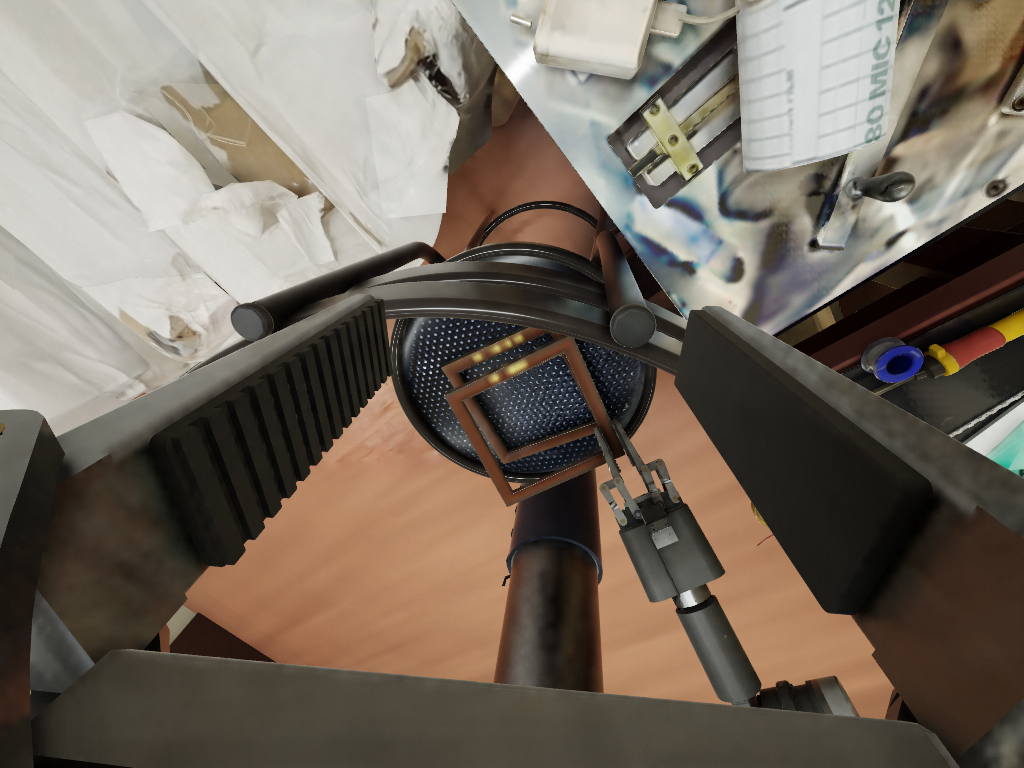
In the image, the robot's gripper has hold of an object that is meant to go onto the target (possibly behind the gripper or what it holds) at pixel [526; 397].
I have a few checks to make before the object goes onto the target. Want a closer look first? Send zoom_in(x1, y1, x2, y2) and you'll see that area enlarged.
zoom_in(280, 180, 670, 570)
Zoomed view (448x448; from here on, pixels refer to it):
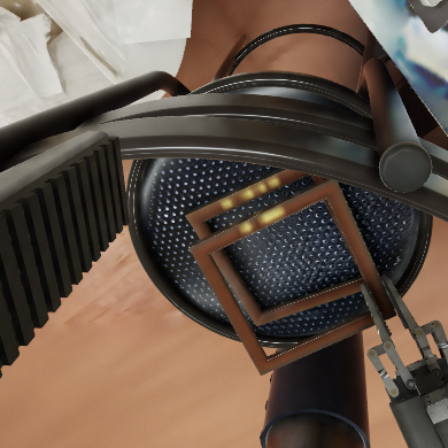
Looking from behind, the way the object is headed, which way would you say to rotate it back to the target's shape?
Counterclockwise.
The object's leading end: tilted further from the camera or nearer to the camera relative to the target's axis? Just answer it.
Further
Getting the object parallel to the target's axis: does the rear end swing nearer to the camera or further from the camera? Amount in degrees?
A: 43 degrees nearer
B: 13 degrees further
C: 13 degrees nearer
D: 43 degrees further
B
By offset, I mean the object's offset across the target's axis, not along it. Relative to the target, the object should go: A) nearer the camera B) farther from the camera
A
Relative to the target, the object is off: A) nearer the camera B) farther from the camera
B
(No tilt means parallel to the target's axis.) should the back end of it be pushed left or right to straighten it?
left
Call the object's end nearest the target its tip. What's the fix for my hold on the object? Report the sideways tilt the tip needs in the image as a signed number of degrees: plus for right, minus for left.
8°
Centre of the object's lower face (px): (294, 278)
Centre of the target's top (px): (283, 250)
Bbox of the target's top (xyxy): [184, 154, 381, 327]
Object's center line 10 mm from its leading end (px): (295, 281)
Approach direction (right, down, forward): [0.14, -0.46, 0.88]
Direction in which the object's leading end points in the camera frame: [-0.03, -0.27, 0.96]
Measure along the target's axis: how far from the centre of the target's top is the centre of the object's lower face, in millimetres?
Can't tell exactly at this size: probably 20 to 76 mm. A closer look would help.
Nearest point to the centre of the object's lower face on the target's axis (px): (280, 265)
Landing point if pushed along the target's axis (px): (297, 262)
